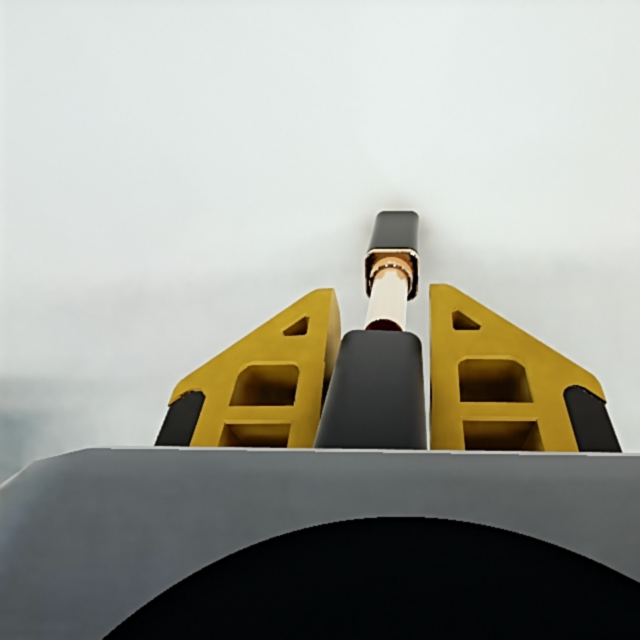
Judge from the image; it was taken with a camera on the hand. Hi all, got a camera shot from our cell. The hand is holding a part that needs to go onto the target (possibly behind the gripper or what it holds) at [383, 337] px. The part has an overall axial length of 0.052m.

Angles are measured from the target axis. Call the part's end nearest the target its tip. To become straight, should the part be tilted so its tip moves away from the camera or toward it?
It should be tilted so its tip moves toward the camera.

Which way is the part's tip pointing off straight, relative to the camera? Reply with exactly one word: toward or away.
away

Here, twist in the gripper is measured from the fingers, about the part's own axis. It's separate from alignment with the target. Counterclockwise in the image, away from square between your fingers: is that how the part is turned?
No

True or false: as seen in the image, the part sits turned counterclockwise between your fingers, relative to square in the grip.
False

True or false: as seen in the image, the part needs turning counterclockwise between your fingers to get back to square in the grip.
True

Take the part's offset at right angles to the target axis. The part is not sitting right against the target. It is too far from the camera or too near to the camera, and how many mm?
Too near to the camera, by 4.5 mm.

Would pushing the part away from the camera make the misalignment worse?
No
